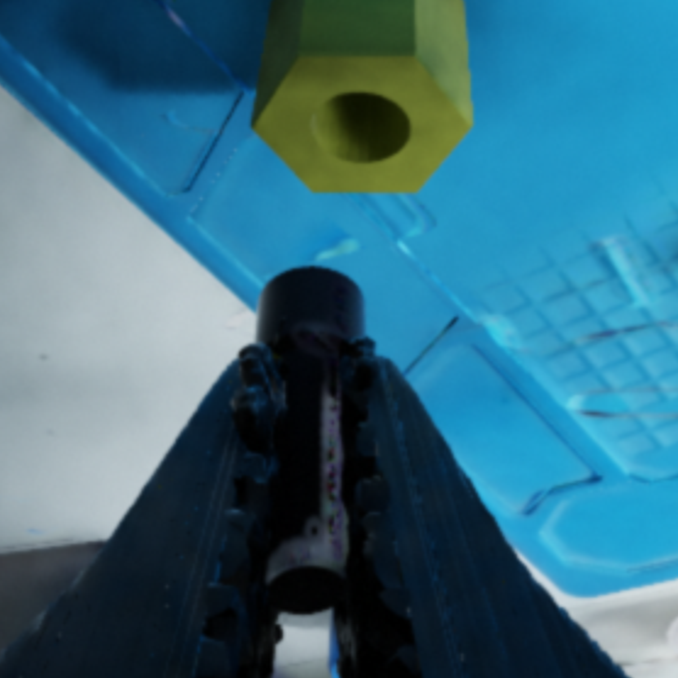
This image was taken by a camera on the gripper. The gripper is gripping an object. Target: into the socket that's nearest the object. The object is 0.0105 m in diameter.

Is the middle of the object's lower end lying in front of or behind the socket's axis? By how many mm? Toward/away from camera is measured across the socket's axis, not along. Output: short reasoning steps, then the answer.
Leading end at (311, 306), socket at (360, 128)
Gap along the axis ≈ 27.9 mm
Pushed straight in, it lands at (328, 104)
Its miss has a component of 22.0 px toward the viewer
Scale that way ≈ 5.96 px/mm
Offset = 22.0 / 5.96 = 3.7 mm
Answer: in front, 3.7 mm
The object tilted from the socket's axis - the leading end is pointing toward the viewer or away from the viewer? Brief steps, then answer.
If it were straight, the object would be seen about 55° from end-on
It's seen about 45° from end-on
Its rear end leans 55 - 45 = 10° toward the viewer, so its leading end points away from the viewer
Answer: away
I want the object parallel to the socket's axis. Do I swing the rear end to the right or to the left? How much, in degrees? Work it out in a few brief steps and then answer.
Leading end at (311, 306)
20 mm back along its center line: (308, 493)
If it were straight, that would be at (293, 518)
The difference has a component of 13.8 px to the right
At about 12.37 px/mm, that's 13.8 / 12.37 = 1.1 mm
Its rear end leans asin(1.1 / 20) = 3° that way, so its leading end points to the left
Answer: left, 3°
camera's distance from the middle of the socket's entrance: 12.8 cm
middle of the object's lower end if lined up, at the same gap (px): (351, 331)
